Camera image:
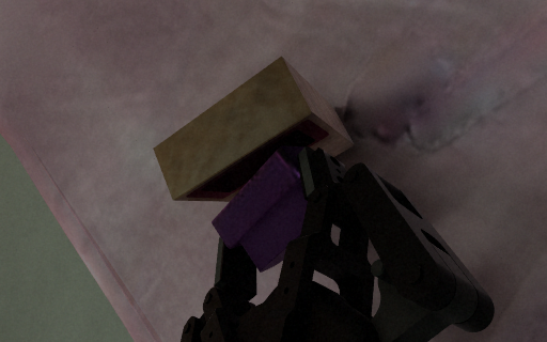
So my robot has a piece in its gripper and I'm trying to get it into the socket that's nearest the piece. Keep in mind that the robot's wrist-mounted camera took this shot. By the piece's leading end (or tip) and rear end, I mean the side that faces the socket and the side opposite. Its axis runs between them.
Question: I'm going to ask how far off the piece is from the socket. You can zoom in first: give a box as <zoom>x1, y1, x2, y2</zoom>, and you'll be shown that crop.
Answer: <zoom>150, 112, 380, 342</zoom>
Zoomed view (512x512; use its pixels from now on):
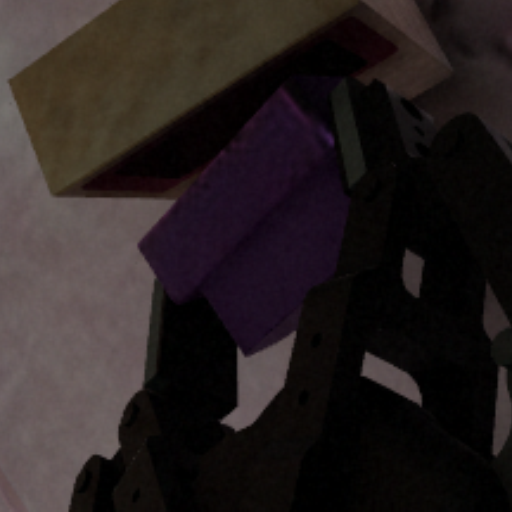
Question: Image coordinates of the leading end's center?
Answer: (244, 162)
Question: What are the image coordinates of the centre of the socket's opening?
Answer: (243, 117)
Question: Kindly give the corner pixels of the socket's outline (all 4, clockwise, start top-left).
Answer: (110, 174), (326, 37), (370, 62), (179, 179)
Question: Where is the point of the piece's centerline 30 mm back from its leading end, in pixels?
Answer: (314, 258)
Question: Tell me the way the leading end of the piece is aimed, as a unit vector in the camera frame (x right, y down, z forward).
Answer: [-0.57, -0.75, 0.34]
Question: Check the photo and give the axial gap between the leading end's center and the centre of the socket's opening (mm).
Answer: 10.7 mm
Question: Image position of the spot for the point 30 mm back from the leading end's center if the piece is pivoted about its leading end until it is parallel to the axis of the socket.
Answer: (294, 271)
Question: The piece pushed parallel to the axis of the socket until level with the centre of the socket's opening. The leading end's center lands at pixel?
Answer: (227, 125)
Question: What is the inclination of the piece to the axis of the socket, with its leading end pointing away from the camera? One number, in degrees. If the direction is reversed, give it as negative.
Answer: 4.7
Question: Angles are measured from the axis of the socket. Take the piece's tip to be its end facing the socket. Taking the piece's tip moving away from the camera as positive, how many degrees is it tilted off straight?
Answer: 4.7°
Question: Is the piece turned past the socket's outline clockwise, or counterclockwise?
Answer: counterclockwise
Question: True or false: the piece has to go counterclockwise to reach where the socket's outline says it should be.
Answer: False.
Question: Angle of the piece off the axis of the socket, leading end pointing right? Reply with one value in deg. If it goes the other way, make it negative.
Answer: -10.8
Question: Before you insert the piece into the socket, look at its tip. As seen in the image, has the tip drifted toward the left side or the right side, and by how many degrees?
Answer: The left side, 10.8 degrees
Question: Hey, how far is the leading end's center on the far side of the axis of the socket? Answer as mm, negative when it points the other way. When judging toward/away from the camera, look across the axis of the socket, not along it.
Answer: 0.5
